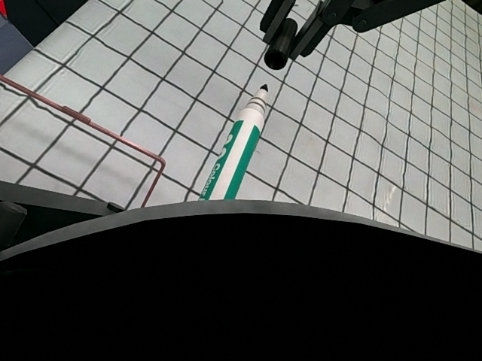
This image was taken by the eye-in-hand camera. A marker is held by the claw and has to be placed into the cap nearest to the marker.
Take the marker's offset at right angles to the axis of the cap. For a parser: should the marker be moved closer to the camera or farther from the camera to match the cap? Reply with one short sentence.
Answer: It should be moved farther from the camera.
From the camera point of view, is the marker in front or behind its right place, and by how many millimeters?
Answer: In front, 2.9 mm
